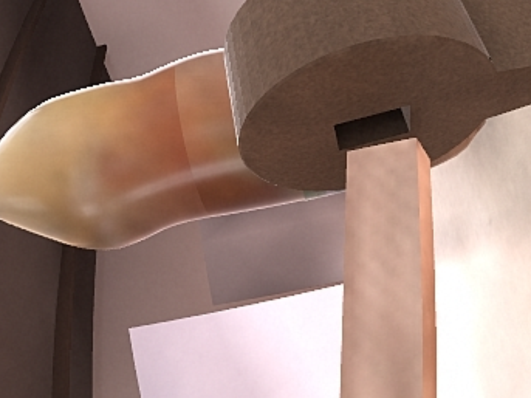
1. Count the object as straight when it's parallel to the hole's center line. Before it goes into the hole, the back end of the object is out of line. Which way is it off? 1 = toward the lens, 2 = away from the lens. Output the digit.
1

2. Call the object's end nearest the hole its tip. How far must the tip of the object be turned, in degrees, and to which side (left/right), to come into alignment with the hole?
15 degrees, left

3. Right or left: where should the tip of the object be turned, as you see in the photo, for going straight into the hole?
left

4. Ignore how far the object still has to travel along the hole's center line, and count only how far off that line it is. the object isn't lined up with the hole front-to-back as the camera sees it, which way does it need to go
back, away from the camera

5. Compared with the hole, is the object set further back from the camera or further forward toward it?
Further forward

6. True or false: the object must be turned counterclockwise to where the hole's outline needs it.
False

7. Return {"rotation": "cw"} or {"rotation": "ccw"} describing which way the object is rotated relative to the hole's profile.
{"rotation": "ccw"}

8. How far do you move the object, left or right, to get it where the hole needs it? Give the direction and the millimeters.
1.8 mm left

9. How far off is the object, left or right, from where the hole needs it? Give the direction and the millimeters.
1.8 mm right
